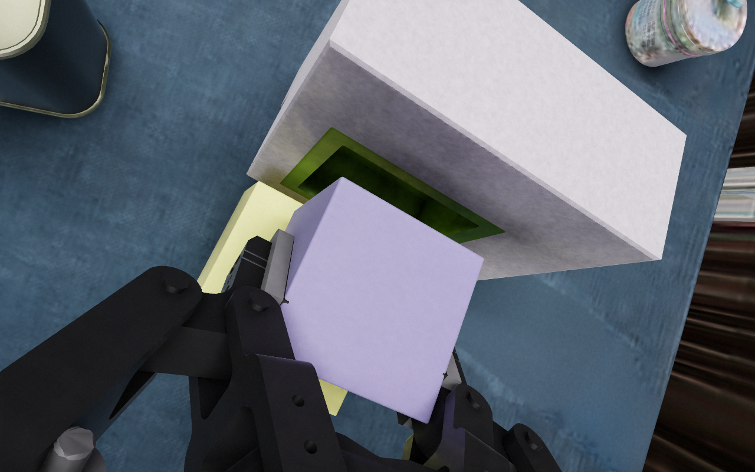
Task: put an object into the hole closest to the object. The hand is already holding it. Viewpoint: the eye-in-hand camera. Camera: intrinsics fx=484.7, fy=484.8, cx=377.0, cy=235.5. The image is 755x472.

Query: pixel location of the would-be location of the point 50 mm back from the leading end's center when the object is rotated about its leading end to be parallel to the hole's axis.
(320,379)
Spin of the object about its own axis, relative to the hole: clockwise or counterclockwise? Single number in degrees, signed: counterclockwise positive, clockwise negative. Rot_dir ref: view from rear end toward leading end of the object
0
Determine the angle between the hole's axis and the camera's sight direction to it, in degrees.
68 deg
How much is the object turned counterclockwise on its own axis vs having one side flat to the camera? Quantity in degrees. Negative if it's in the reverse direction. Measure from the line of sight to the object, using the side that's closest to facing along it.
-19
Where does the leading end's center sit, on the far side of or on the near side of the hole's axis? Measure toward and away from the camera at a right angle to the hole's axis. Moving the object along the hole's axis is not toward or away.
Near side
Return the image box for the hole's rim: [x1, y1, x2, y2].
[297, 144, 480, 247]
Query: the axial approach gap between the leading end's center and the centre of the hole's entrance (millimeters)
16.6 mm
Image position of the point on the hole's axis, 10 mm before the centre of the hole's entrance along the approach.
(370,228)
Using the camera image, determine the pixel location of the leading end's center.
(381,231)
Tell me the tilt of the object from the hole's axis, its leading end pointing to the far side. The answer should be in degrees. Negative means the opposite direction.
0
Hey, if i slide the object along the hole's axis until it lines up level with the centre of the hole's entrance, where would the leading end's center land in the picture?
(398,189)
